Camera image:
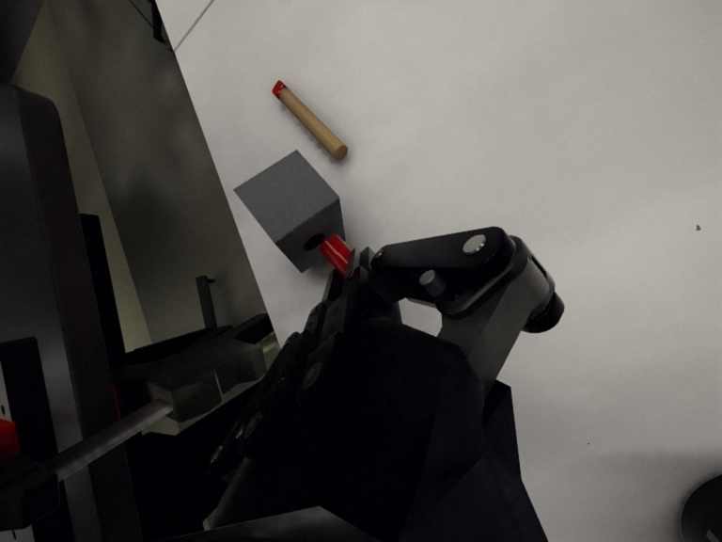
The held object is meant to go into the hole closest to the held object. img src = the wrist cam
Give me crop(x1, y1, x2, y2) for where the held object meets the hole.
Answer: crop(280, 190, 380, 290)
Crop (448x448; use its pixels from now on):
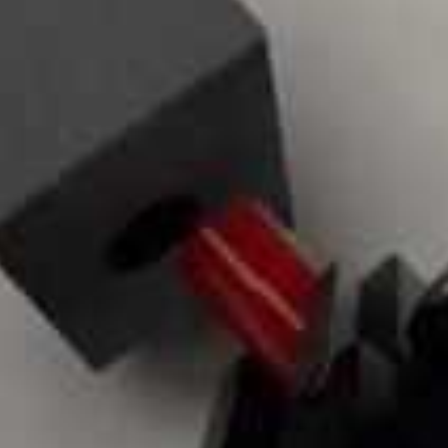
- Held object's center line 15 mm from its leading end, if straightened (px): (282, 311)
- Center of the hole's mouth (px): (152, 234)
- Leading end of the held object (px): (219, 236)
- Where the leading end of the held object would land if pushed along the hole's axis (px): (195, 208)
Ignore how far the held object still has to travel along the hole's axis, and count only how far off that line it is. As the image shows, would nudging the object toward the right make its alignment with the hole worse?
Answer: Yes
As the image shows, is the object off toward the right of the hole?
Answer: Yes
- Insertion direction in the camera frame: [-0.63, -0.75, 0.21]
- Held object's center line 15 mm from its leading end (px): (284, 312)
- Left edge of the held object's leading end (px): (178, 270)
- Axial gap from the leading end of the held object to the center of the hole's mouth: 5.8 mm
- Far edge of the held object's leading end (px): (229, 250)
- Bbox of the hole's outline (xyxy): [105, 194, 198, 272]
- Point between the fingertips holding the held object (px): (332, 357)
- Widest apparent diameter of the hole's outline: 111 px
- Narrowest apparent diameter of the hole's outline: 47 px
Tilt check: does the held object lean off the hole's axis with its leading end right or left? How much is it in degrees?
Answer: Left, 1°
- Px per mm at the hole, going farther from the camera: 2.9
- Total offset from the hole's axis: 7.6 mm
